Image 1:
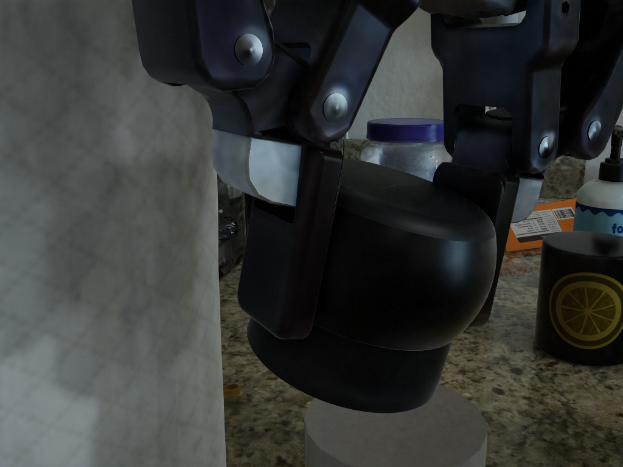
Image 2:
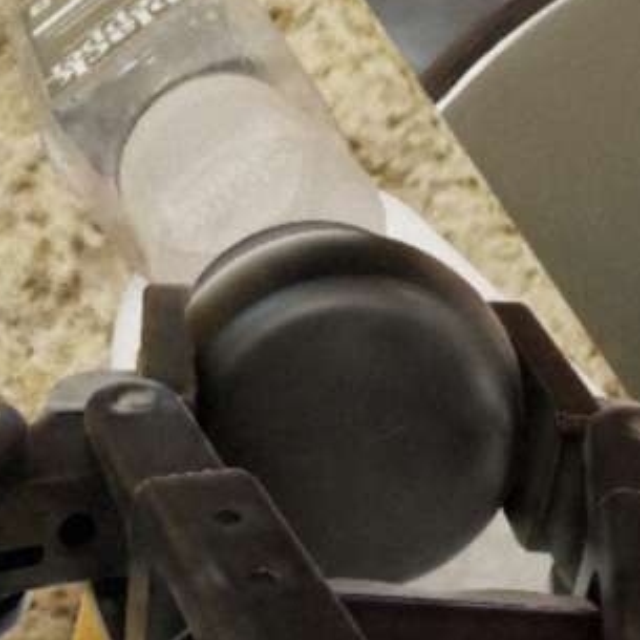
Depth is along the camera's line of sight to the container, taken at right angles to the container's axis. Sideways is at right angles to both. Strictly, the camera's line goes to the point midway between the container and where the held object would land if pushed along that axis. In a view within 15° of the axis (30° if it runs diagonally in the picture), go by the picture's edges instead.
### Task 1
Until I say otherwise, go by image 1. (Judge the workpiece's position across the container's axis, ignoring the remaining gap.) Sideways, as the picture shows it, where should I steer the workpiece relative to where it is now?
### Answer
Further right

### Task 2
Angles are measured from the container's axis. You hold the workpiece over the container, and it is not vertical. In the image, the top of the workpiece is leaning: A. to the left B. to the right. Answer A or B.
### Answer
B

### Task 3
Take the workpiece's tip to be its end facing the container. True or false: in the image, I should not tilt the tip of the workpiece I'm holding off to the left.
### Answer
True

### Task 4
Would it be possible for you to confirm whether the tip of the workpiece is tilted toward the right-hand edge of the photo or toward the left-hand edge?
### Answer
It is tilted toward the left-hand edge.

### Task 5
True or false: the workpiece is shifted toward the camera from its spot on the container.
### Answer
False

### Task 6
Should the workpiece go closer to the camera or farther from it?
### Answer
Closer

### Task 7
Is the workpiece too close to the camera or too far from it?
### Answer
Too far

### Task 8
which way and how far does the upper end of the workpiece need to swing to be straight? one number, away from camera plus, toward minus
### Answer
+2°

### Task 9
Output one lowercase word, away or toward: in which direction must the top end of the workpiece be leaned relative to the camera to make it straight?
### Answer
away

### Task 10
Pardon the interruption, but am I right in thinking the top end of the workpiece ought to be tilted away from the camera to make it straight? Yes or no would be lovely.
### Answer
Yes
